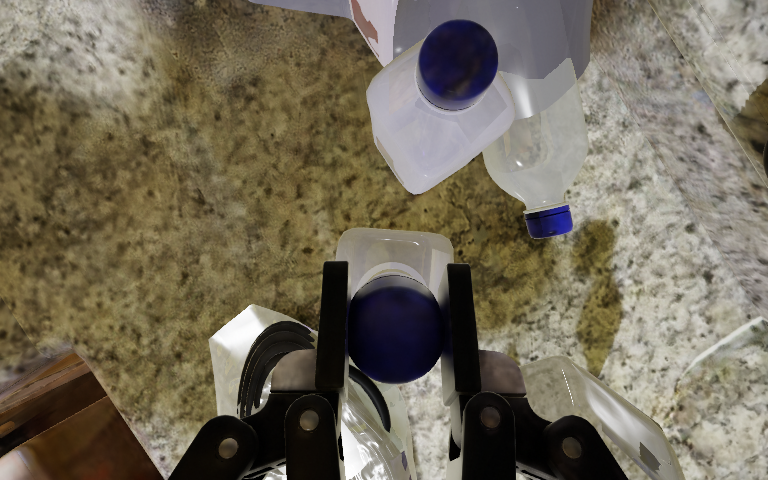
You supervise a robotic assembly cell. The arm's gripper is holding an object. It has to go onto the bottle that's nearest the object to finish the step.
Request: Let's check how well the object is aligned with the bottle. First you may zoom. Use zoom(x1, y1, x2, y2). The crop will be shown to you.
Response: zoom(350, 210, 520, 380)
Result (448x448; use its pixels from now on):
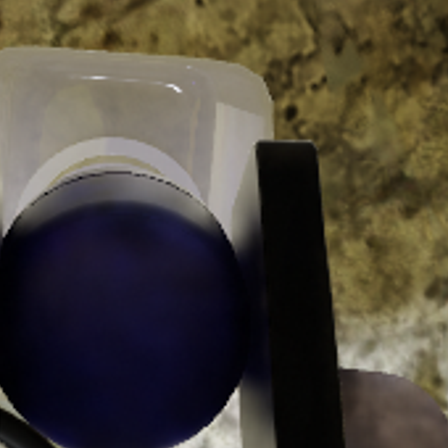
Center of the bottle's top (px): x=111, y=252
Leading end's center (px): x=115, y=284
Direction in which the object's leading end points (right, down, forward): [0.00, -0.17, 0.99]
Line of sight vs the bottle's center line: 10°
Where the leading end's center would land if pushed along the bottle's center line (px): x=113, y=254
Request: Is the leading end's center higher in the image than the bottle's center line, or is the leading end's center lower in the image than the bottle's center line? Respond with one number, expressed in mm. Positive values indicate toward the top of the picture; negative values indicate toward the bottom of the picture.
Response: -0.3
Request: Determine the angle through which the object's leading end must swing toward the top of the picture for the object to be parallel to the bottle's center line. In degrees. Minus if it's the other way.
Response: -9
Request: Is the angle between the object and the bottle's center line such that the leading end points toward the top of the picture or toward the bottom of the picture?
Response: Up
